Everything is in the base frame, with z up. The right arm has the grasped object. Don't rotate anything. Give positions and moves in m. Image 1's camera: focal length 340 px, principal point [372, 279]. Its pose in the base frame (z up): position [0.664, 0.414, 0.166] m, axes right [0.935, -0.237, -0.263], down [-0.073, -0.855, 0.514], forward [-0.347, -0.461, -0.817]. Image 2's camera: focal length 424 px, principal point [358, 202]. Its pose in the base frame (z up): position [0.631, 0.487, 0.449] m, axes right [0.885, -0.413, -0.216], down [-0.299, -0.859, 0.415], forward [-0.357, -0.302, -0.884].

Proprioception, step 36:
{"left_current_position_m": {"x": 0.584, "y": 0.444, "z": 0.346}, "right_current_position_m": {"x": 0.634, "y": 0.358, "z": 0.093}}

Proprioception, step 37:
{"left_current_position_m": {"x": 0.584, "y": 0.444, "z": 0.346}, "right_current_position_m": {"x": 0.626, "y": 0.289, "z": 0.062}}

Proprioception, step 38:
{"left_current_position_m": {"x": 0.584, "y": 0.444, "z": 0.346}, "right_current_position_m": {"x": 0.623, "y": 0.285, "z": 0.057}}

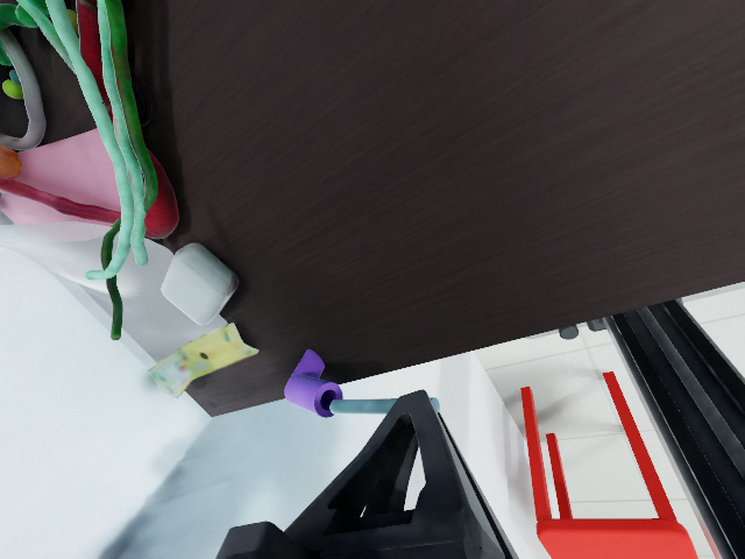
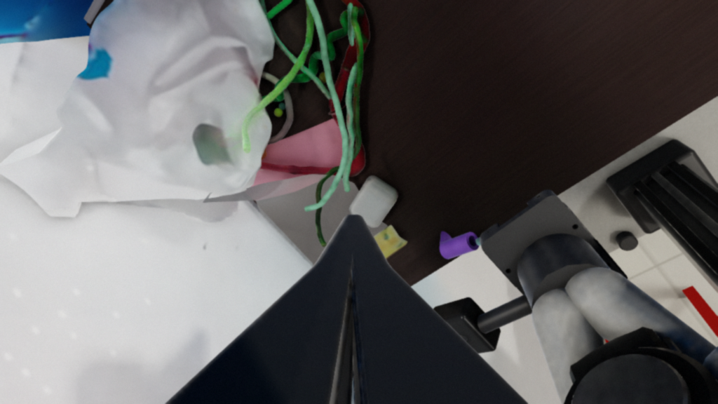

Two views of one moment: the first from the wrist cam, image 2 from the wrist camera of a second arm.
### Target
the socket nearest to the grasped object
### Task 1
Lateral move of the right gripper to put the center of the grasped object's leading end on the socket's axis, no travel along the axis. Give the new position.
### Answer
{"x": 0.623, "y": 0.288, "z": 0.056}
